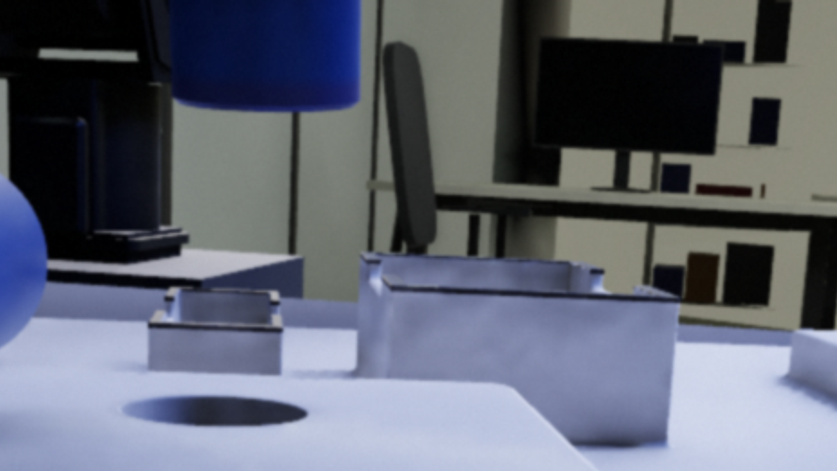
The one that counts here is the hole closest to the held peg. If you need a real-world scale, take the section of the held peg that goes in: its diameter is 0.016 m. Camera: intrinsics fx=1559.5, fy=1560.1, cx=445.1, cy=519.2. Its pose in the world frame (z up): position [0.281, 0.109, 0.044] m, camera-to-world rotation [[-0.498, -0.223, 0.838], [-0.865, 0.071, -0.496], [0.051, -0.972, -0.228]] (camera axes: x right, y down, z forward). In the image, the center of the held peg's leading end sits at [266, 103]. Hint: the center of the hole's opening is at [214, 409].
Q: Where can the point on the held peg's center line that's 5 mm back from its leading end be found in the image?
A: [266, 42]
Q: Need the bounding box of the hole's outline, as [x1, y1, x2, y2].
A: [121, 395, 306, 426]
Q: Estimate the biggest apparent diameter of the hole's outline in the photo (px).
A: 185 px
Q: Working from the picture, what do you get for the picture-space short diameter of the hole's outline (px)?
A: 31 px
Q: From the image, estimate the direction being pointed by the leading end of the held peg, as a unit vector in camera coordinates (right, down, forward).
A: [-0.03, 0.94, 0.34]
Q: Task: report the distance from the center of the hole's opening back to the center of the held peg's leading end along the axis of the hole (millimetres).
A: 27.2 mm
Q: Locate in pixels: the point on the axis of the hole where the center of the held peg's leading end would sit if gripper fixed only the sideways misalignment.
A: [219, 102]
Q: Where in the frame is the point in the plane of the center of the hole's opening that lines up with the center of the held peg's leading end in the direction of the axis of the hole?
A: [259, 418]
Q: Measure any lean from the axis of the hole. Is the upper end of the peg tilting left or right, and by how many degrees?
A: Left, 2 degrees
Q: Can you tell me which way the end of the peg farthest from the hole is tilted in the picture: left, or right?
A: Left
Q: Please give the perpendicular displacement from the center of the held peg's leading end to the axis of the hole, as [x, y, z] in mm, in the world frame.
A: [5.1, 2.2, 0.0]
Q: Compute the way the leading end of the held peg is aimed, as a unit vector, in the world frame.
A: [0.09, -0.08, -0.99]
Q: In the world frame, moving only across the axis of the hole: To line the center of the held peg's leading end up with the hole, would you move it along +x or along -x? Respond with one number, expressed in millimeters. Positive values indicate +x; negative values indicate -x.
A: 5.1
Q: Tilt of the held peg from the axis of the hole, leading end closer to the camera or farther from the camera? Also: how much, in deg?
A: Farther, 6 degrees
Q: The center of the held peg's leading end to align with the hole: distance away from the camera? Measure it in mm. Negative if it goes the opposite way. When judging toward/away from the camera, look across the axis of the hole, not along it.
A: 3.8
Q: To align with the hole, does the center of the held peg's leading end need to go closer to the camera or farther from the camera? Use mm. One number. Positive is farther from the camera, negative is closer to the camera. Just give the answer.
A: 3.8
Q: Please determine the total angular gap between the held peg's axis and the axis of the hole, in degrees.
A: 7 degrees
